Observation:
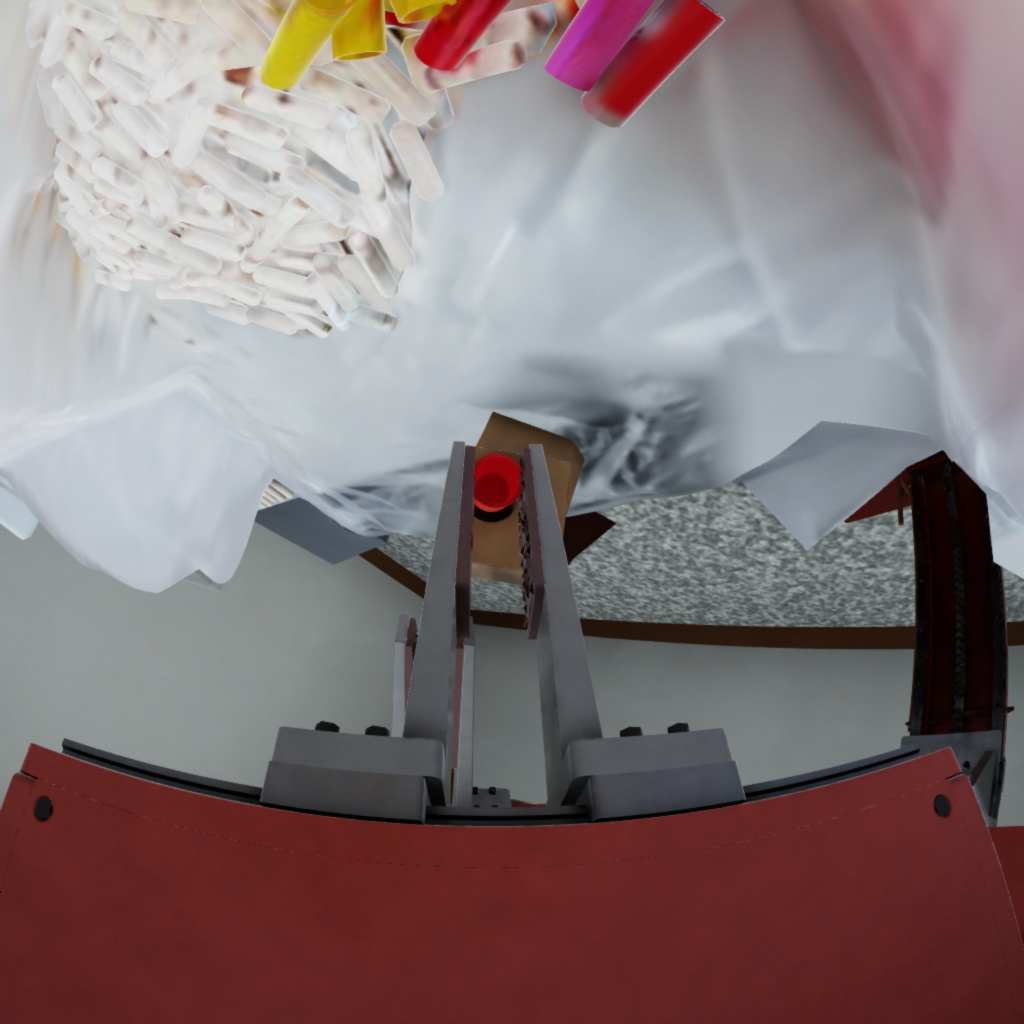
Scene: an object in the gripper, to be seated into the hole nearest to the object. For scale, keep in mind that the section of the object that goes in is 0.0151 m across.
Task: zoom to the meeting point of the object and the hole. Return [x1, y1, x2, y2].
[410, 380, 600, 570]
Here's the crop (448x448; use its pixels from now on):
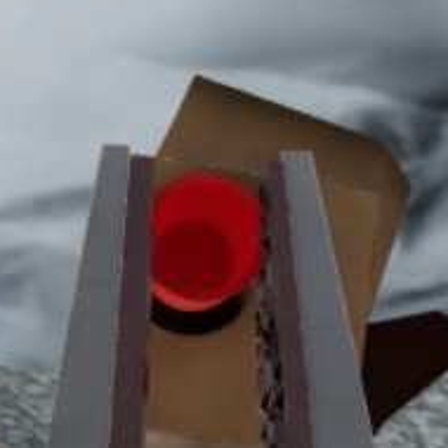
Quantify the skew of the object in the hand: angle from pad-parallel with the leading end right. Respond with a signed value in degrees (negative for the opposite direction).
-1
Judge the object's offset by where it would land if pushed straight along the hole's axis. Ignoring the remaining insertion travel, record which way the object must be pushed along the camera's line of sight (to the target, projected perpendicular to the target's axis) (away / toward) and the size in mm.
Toward, 0.8 mm
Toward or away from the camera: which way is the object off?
Away from the camera
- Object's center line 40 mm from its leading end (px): [202, 239]
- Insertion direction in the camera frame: [-0.08, 0.24, 0.97]
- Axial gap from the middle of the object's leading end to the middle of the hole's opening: 3.0 mm
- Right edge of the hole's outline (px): [254, 283]
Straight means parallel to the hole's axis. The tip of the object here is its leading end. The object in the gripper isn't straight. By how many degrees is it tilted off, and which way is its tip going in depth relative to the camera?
12°, tip away from the camera
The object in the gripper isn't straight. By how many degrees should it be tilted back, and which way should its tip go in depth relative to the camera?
12°, tip toward the camera
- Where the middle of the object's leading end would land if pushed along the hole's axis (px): [190, 268]
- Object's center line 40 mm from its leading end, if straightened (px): [205, 172]
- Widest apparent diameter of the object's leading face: 97 px
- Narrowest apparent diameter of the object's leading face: 96 px
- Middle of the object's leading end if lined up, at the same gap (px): [192, 268]
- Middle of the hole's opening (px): [191, 273]
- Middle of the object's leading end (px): [191, 262]
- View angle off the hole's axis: 16°
